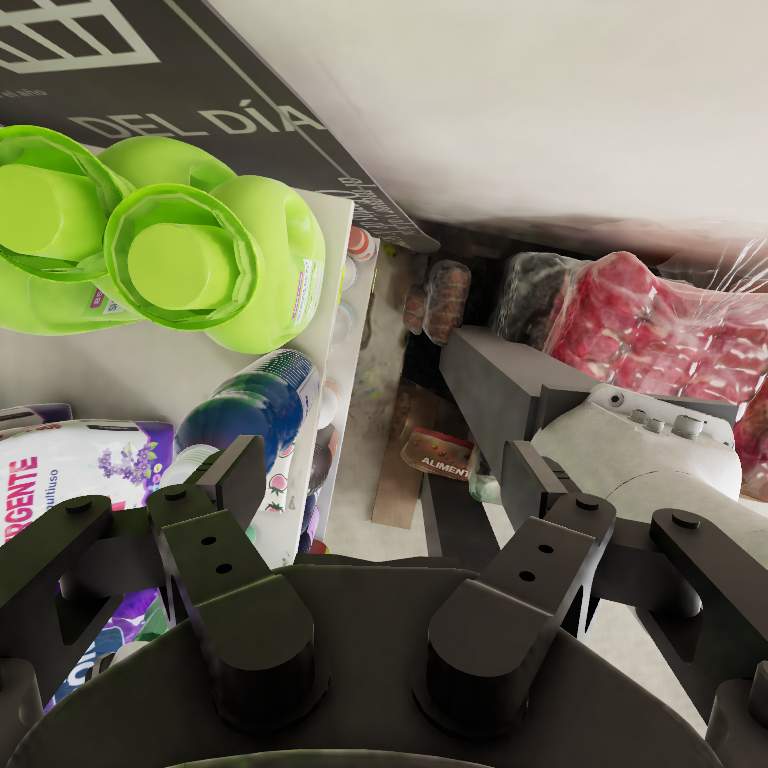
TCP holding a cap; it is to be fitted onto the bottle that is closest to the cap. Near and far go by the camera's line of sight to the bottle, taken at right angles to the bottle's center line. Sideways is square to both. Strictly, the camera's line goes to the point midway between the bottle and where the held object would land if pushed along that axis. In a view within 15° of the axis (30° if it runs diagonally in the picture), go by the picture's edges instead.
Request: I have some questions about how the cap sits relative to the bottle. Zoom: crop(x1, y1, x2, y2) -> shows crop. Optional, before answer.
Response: crop(90, 610, 190, 710)
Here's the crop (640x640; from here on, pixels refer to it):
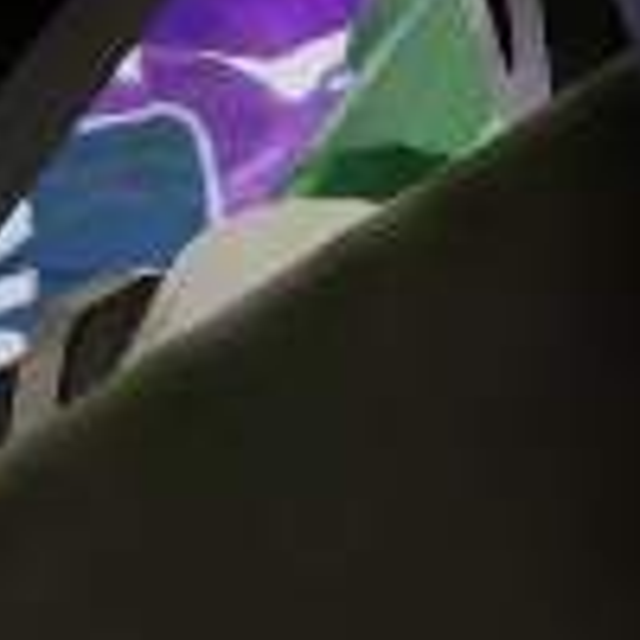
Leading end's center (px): (347, 301)
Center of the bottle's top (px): (402, 255)
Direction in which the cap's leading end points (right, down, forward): [-0.04, -0.44, 0.90]
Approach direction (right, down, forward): [0.02, -0.22, 0.97]
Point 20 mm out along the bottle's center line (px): (320, 381)
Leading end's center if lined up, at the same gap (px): (371, 303)
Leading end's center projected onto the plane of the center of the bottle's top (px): (379, 253)

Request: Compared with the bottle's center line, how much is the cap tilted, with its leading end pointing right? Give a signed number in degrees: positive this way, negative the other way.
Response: -10

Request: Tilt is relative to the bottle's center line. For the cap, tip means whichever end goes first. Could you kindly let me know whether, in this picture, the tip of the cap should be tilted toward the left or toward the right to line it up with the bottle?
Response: The tip should be tilted toward the right.

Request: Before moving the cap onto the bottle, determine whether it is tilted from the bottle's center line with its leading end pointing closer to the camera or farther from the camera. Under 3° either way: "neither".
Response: Closer

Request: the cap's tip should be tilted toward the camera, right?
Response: no
